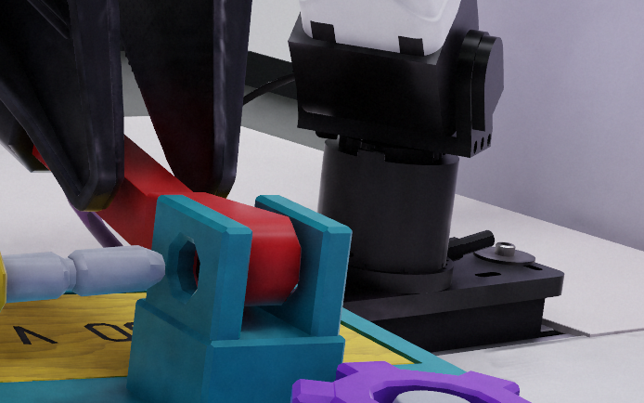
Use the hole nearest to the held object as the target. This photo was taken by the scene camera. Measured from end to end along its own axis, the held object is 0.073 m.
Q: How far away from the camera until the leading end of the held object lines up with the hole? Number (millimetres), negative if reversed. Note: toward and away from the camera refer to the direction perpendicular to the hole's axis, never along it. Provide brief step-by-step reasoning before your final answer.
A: Leading end at (160, 266), hole at (183, 268)
Gap along the axis ≈ 3.5 mm
Pushed straight in, it lands at (176, 266)
Its miss has a component of 7.1 px farther from the camera
Scale that way ≈ 2.47 px/mm
Offset = 7.1 / 2.47 = 2.9 mm
Answer: -2.9
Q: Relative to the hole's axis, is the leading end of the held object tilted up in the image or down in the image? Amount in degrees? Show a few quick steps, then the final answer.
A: Leading end at (160, 266)
30 mm back along its center line: (10, 278)
If it were straight, that would be at (10, 269)
The difference has a component of 9.5 px down in the image
At about 5.56 px/mm, that's 9.5 / 5.56 = 1.7 mm
Its back end leans asin(1.7 / 30) = 3° that way, so its leading end points up in the image
Answer: 3° up
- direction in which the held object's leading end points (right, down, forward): [0.85, -0.05, 0.53]
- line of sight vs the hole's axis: 62°
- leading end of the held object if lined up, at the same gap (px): (167, 268)
